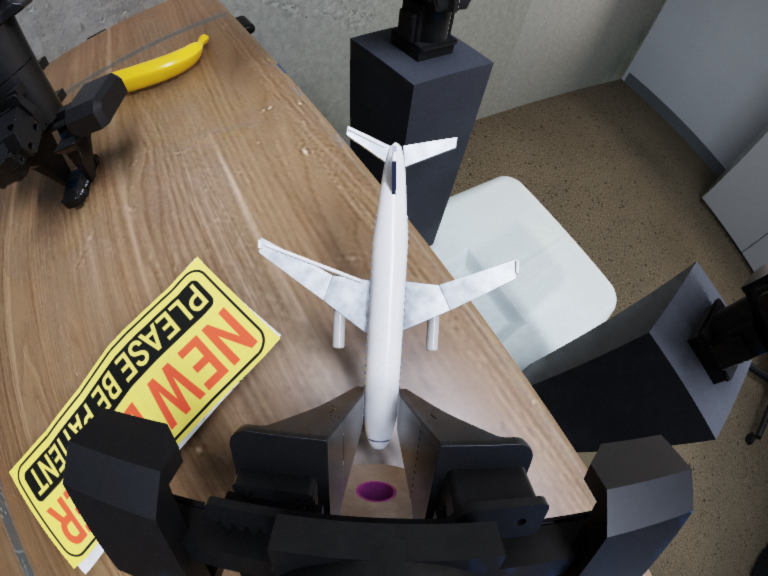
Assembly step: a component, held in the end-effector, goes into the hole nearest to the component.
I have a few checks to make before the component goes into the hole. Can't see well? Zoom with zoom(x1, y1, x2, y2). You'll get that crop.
zoom(280, 340, 490, 550)
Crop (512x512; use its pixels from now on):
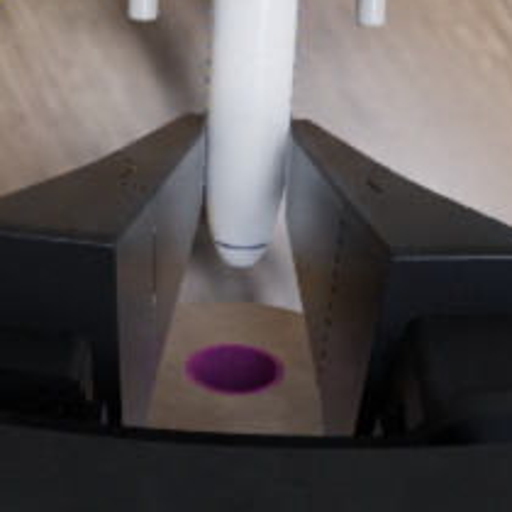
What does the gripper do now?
Tilt the component's tail end 3 degrees towards the camera, pivoting on its leading end. Move the component 2.8 mm away from the camera. Then push it straight in.
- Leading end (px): (238, 267)
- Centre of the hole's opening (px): (234, 368)
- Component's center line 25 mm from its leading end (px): (244, 145)
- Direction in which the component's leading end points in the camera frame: [-0.05, 1.00, -0.03]
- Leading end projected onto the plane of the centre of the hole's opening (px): (232, 375)
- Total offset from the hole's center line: 2.8 mm
